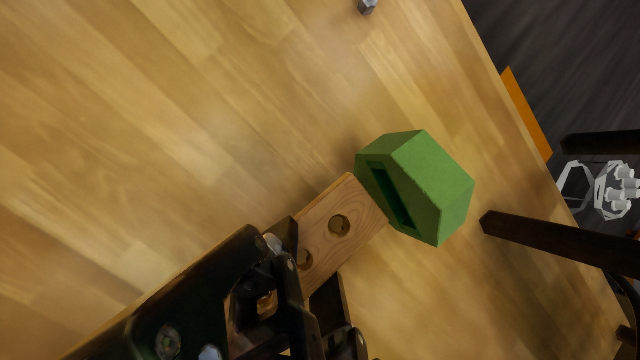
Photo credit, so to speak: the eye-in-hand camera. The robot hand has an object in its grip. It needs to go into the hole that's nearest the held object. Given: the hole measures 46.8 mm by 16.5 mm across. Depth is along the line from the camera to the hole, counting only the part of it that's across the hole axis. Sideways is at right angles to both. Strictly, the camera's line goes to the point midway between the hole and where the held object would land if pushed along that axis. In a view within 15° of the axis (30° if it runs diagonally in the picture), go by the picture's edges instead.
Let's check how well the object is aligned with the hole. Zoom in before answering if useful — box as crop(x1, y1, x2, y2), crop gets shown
crop(280, 100, 470, 290)
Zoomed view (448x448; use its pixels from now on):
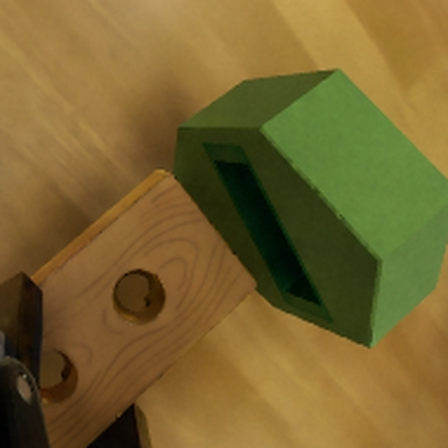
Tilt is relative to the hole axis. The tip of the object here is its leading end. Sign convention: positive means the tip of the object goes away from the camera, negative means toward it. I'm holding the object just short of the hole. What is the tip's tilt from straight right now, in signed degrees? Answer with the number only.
-6
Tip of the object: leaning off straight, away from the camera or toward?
Toward
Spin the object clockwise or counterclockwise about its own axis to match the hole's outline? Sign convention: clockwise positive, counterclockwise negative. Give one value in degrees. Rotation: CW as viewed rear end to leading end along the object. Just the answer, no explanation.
6
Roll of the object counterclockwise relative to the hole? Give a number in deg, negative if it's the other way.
6
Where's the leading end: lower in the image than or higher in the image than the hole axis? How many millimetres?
higher, 11.2 mm
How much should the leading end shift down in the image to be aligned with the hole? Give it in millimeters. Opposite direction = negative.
11.2
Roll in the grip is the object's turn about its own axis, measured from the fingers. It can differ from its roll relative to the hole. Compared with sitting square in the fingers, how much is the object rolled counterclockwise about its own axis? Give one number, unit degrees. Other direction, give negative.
9
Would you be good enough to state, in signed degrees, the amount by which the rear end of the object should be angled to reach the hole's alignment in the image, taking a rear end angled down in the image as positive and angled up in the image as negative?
-4°
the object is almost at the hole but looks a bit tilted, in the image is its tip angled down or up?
its tip is angled up.
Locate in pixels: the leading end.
[211, 223]
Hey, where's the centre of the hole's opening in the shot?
[267, 232]
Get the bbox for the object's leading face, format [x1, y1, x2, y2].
[163, 166, 257, 279]
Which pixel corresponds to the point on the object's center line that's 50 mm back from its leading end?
[72, 348]
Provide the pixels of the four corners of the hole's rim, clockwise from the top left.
[214, 160], [249, 163], [321, 306], [283, 291]
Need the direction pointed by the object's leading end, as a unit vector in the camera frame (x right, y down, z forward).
[0.75, -0.64, 0.16]
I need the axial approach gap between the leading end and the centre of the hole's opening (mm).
11.3 mm
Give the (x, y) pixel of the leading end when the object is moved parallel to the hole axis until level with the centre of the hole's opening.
[241, 200]
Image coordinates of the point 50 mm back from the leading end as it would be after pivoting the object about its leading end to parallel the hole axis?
[64, 337]
